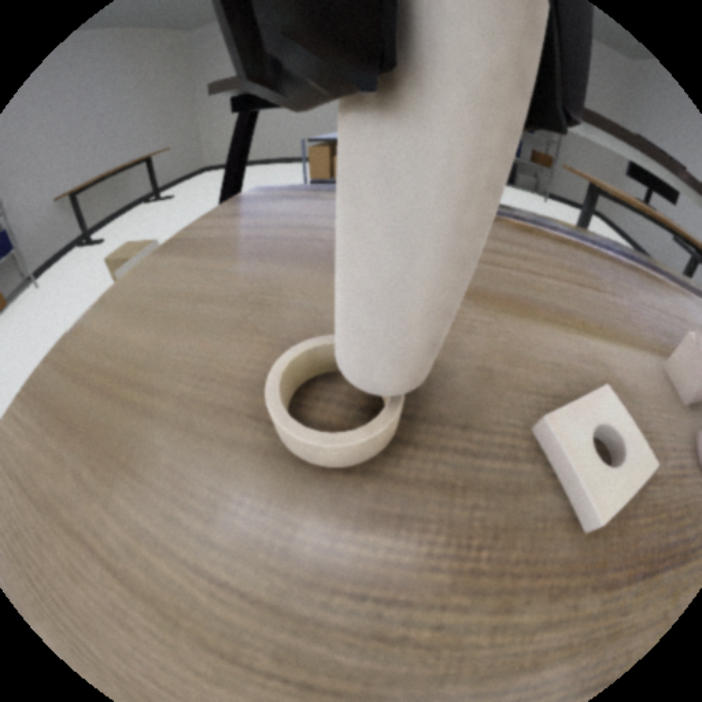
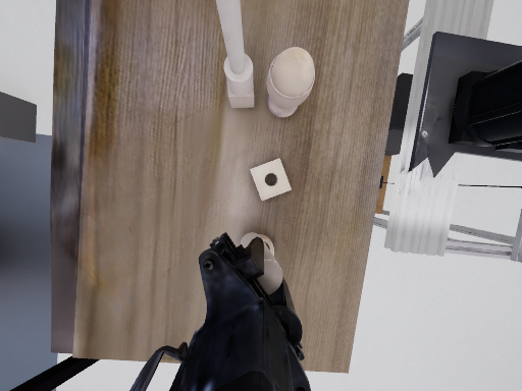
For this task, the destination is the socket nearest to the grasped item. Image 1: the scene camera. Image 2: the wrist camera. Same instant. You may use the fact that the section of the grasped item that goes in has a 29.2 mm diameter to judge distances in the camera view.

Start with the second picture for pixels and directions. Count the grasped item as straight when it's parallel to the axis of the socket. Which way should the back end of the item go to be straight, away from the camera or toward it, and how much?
Away from the camera, 3 degrees.

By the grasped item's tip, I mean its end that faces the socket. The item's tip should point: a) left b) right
b

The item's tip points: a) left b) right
a

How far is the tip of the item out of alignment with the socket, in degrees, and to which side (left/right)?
7 degrees, left

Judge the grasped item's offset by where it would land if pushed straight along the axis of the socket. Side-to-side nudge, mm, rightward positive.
9.5 mm

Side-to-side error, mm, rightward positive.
-9.5 mm

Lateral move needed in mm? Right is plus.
9.5 mm

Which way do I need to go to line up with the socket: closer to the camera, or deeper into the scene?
Deeper into the scene.

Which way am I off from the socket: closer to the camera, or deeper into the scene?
Closer to the camera.
